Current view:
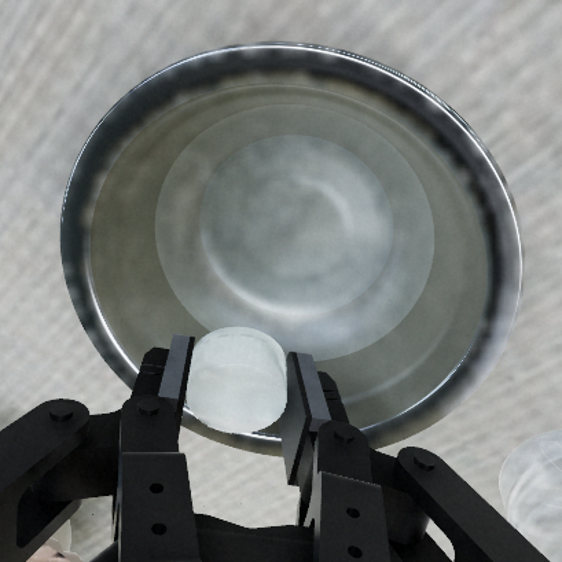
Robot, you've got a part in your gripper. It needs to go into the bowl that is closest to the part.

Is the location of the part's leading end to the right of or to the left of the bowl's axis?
Left

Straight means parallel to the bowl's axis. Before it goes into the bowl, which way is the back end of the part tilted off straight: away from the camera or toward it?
The back end is tilted 3° away from the camera.

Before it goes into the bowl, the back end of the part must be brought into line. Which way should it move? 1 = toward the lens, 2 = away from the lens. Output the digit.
1

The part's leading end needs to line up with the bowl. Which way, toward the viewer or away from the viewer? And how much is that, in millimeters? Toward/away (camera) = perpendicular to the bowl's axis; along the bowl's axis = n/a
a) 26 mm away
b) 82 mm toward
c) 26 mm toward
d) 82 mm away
c

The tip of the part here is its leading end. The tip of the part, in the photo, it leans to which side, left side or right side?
left

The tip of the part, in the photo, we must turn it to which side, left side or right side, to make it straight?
right
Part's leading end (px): (238, 363)
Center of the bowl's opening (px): (273, 295)
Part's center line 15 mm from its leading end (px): (235, 399)
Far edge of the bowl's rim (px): (227, 433)
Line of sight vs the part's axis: 44°
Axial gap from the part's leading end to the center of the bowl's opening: 3 mm
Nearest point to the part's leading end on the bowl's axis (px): (271, 301)
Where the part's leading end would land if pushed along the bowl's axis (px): (240, 357)
